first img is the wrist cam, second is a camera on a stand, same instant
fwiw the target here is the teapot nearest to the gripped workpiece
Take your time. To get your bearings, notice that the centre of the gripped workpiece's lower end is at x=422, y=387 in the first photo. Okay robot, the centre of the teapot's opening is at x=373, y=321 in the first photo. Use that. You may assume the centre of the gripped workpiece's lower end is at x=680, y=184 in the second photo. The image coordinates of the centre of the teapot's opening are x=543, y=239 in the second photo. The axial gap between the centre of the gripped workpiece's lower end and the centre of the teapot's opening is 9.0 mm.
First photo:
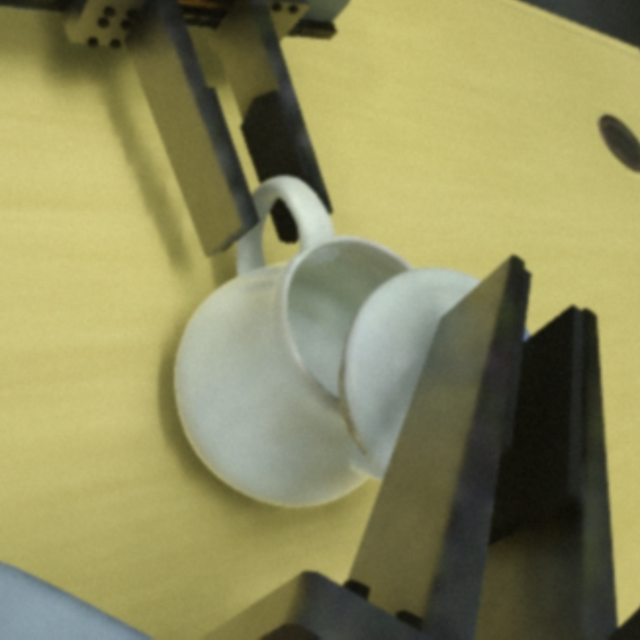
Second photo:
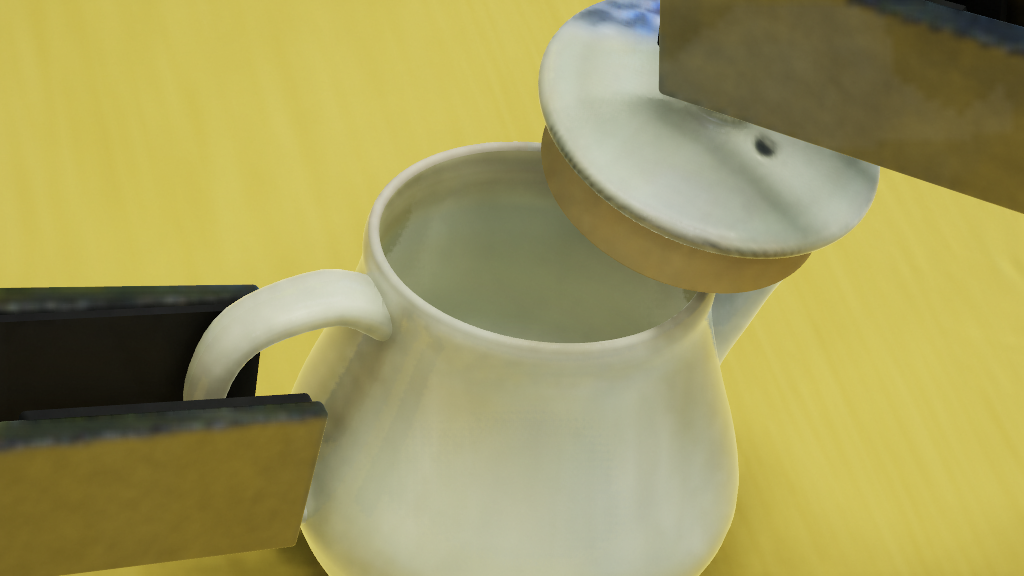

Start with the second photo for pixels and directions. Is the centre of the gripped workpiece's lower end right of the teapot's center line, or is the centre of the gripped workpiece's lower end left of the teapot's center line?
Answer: right
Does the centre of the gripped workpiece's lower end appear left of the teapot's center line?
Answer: no
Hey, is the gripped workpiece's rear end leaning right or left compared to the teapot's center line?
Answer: right
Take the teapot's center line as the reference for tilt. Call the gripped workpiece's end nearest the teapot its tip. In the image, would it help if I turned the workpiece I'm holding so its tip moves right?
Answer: Yes
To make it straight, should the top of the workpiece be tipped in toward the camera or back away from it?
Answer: It should be tipped 8 degrees back away from the camera.
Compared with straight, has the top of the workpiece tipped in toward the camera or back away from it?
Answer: It has tipped 8 degrees in toward the camera.
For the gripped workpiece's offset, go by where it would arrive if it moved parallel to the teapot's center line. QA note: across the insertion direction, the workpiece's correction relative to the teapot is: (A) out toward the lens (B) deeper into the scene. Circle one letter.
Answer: A
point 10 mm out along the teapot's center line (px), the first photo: x=391, y=308
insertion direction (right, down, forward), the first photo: [-0.58, 0.51, 0.64]
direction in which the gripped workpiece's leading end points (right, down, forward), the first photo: [-0.46, 0.38, 0.80]
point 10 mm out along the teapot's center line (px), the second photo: x=550, y=193
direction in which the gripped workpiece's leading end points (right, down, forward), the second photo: [-0.29, 0.66, 0.69]
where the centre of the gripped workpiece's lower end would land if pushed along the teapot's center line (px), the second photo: x=673, y=225
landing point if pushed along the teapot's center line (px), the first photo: x=404, y=398
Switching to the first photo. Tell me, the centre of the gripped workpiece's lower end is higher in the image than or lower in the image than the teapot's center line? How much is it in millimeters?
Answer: lower, 24.4 mm
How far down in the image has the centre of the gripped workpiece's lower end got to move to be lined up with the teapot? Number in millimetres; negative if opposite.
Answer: -24.4
